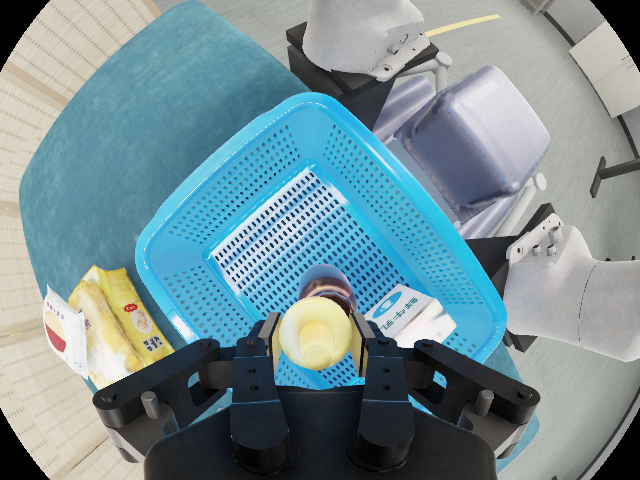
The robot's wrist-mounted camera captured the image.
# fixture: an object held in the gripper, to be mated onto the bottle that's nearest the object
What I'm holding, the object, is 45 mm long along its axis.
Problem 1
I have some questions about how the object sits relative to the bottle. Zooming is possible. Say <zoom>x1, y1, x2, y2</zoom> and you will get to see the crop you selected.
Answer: <zoom>250, 240, 390, 380</zoom>
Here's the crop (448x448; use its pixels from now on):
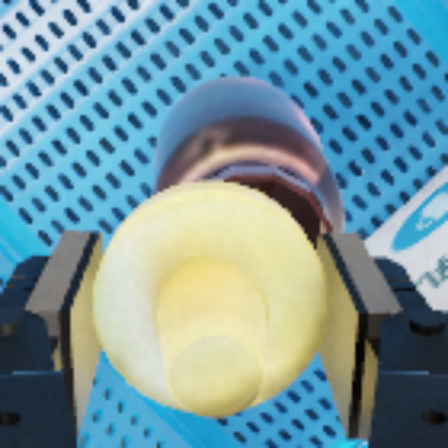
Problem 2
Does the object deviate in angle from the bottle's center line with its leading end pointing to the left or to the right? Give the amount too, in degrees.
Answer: left, 1°
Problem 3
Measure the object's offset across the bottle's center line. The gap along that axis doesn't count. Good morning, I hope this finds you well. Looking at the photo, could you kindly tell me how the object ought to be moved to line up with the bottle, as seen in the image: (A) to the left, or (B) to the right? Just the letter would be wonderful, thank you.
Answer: B
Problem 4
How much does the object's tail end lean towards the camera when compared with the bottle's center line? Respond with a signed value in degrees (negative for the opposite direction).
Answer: +2
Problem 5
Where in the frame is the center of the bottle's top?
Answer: (255, 249)
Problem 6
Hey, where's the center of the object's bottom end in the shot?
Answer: (209, 286)
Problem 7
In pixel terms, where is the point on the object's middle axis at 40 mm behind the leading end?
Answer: (215, 365)
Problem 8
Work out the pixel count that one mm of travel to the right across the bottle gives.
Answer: 4.7
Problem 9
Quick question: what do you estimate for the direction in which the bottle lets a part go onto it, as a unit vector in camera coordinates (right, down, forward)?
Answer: [-0.01, 0.04, 1.00]
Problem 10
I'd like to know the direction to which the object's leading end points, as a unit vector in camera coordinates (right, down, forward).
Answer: [-0.04, 0.08, 1.00]
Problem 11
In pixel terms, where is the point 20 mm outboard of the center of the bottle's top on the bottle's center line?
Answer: (260, 278)
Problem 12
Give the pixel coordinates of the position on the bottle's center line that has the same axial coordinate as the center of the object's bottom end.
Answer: (261, 284)
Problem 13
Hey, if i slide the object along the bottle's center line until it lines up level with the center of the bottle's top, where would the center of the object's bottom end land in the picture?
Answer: (210, 251)
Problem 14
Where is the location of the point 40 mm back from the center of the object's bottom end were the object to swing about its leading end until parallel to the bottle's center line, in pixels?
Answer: (208, 375)
